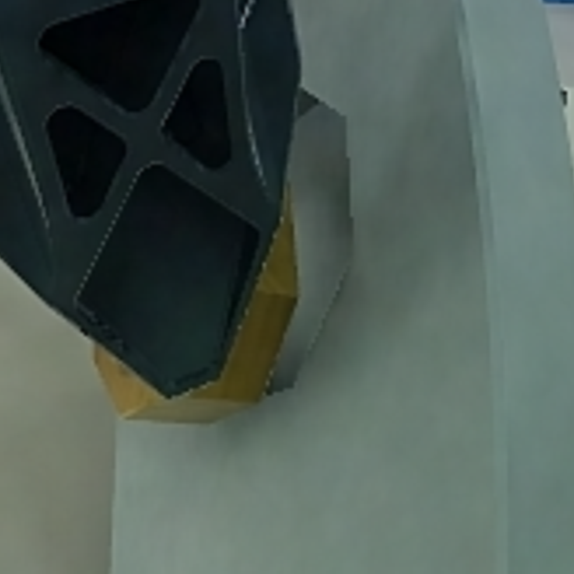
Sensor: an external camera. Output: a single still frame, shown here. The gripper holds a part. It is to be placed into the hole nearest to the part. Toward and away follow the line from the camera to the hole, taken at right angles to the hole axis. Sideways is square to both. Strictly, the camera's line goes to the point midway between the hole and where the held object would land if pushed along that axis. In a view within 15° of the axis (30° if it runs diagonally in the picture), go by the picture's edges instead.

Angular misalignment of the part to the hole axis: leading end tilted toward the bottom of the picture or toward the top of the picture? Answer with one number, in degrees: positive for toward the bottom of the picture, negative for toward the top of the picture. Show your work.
Leading end at (229, 284)
10 mm back along its center line: (137, 272)
If it were straight, that would be at (139, 265)
The difference has a component of 8.2 px toward the bottom of the picture
At about 10.21 px/mm, that's 8.2 / 10.21 = 0.8 mm
Its rear end leans asin(0.8 / 10) = 5° that way, so its leading end points toward the top of the picture
Answer: -5

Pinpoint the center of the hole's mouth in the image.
(253, 244)

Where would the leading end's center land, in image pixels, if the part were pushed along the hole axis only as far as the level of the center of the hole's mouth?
(242, 287)
